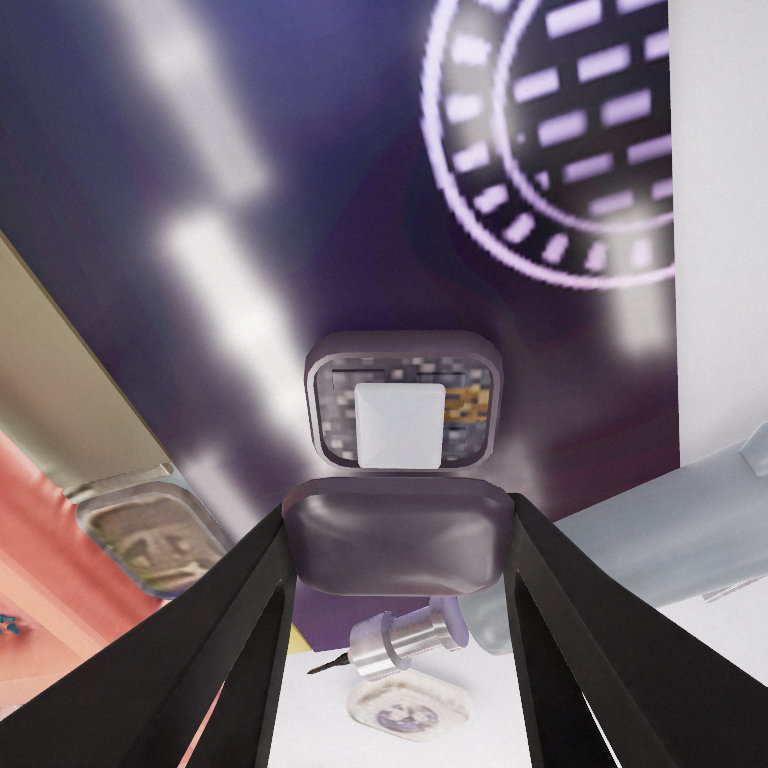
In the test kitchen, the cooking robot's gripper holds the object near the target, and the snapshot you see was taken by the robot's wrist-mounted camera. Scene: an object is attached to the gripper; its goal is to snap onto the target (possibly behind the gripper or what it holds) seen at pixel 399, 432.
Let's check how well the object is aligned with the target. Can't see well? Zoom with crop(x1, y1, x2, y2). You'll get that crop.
crop(250, 370, 600, 720)
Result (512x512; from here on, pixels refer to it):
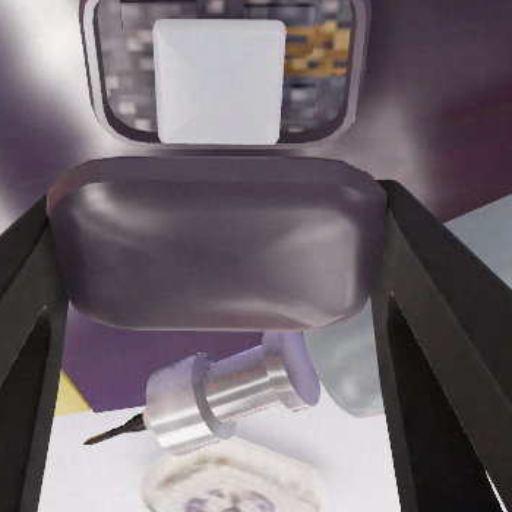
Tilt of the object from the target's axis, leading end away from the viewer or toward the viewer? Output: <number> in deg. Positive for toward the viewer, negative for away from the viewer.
5
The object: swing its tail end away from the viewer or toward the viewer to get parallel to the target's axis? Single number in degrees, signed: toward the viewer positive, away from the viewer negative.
5
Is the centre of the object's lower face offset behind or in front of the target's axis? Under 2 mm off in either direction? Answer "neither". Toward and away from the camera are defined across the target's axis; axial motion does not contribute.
behind
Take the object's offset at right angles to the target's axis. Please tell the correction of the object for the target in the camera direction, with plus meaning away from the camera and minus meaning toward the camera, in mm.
-3.3 mm
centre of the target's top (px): (218, 91)
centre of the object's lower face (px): (216, 241)
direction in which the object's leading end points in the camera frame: [0.02, -0.65, 0.76]
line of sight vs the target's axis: 41°
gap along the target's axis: 26.5 mm
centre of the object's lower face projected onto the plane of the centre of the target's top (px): (218, 107)
